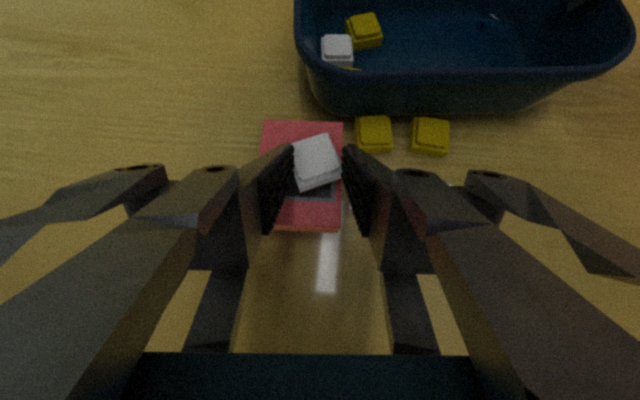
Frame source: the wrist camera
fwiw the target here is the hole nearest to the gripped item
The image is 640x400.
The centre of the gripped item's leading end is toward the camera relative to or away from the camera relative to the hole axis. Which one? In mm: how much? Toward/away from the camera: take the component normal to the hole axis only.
4.7 mm away

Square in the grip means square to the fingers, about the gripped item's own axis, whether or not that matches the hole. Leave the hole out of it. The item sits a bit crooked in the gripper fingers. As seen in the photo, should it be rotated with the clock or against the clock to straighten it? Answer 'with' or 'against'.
with

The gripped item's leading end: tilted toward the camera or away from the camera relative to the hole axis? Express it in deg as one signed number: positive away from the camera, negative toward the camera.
0

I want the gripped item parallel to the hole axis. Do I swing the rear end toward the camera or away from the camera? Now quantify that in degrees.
0 degrees

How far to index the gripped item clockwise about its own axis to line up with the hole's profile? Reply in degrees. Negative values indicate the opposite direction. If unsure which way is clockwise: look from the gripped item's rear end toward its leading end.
23

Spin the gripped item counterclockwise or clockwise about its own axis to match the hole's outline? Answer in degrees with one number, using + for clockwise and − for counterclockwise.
23

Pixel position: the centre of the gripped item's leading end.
(314, 165)

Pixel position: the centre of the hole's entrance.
(308, 175)

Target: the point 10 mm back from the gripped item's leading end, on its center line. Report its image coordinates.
(313, 158)

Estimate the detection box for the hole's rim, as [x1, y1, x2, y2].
[283, 153, 332, 197]

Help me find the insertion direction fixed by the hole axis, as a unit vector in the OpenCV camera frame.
[0.01, 0.27, 0.96]

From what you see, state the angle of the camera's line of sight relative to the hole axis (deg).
23

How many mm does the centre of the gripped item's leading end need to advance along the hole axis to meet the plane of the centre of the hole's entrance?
4.6 mm

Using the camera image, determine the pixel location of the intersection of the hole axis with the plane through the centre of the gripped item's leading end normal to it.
(308, 172)

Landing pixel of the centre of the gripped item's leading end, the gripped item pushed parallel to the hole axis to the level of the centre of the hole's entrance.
(314, 168)

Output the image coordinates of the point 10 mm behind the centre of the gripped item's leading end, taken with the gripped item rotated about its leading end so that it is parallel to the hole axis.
(313, 158)
